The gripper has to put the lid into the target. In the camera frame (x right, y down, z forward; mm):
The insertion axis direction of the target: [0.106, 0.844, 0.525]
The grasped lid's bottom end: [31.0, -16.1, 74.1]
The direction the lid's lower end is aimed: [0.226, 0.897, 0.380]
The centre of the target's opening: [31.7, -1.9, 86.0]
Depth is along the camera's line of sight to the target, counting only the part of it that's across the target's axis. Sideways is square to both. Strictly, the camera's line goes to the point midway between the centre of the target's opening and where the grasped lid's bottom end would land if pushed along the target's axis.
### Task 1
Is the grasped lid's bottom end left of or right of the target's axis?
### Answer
Right
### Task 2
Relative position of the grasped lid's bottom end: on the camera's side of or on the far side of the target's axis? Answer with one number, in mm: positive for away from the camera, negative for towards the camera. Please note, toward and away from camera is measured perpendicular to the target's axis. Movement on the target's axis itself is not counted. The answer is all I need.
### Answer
-2
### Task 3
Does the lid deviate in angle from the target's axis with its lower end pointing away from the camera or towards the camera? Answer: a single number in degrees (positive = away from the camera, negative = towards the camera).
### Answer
-5.7
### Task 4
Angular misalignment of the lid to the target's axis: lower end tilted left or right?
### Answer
Right
